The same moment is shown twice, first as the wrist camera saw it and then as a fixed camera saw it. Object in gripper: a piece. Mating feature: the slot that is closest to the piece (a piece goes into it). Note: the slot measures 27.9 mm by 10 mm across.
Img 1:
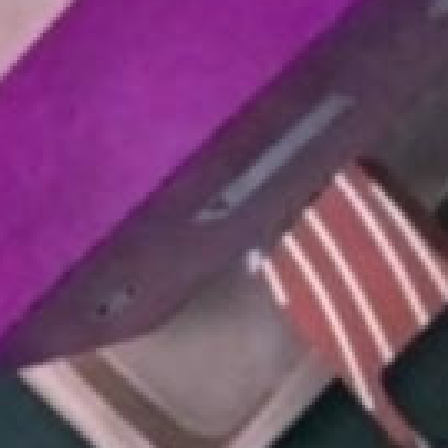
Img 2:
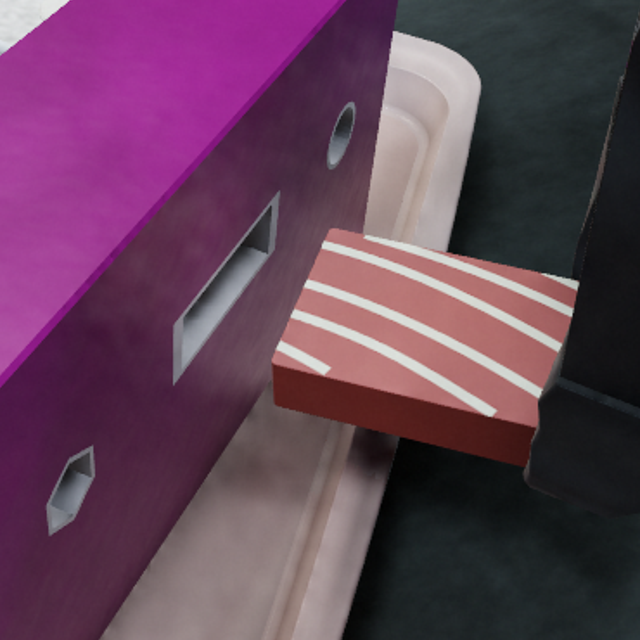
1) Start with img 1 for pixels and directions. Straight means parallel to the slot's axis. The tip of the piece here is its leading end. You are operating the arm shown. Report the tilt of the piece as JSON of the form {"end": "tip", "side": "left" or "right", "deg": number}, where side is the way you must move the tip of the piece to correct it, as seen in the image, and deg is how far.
{"end": "tip", "side": "right", "deg": 3}
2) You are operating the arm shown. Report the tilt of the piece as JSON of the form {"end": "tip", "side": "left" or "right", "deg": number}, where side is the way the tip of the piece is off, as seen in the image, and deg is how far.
{"end": "tip", "side": "left", "deg": 3}
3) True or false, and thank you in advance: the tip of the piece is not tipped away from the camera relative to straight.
False
